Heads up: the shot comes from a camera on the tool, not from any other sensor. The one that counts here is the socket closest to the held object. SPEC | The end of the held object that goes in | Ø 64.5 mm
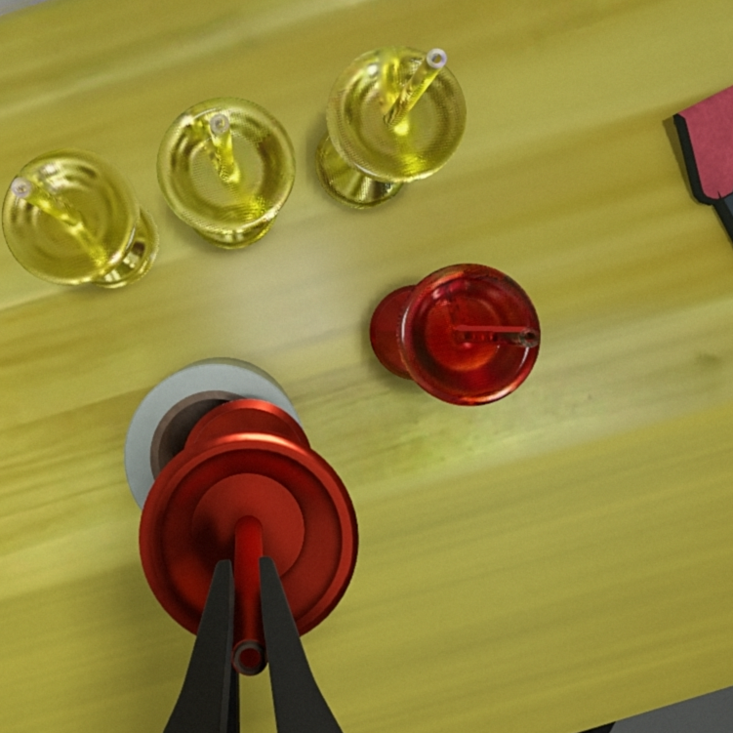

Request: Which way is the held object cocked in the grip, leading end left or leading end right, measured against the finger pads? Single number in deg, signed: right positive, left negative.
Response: 0.2
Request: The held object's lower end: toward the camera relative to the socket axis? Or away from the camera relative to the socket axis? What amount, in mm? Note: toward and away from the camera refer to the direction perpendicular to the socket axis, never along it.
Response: 9.1 mm toward
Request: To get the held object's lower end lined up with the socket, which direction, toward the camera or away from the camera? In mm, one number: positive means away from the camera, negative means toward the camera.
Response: 9.1
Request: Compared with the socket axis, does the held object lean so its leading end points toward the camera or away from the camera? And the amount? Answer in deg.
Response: 1.2° toward
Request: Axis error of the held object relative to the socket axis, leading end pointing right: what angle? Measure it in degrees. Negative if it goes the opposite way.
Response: -0.8
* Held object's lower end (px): (247, 463)
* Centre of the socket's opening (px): (215, 456)
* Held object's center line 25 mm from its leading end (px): (247, 482)
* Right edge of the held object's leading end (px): (312, 473)
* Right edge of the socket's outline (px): (272, 465)
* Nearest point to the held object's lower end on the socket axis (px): (210, 476)
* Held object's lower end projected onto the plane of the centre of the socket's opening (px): (248, 445)
